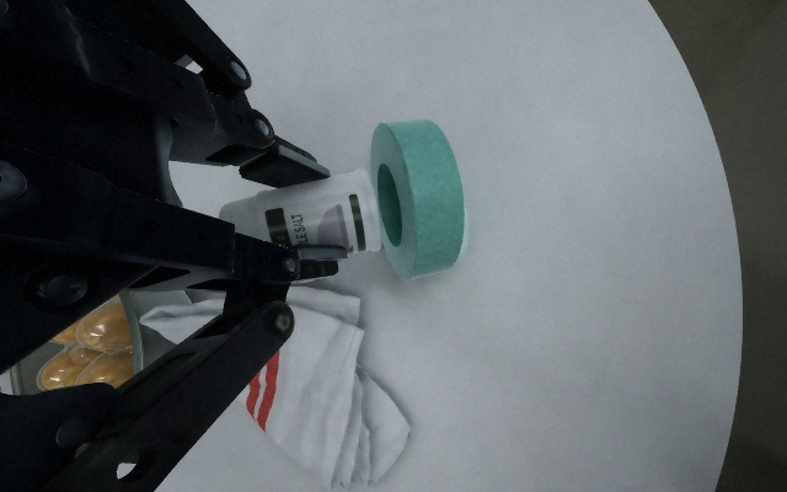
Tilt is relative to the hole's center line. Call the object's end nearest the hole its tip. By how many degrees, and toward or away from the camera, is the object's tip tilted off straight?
2 degrees, toward the camera.

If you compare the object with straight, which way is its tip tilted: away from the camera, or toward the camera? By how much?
Toward the camera, 2 degrees

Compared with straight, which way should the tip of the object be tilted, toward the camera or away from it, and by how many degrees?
Away from the camera, 2°
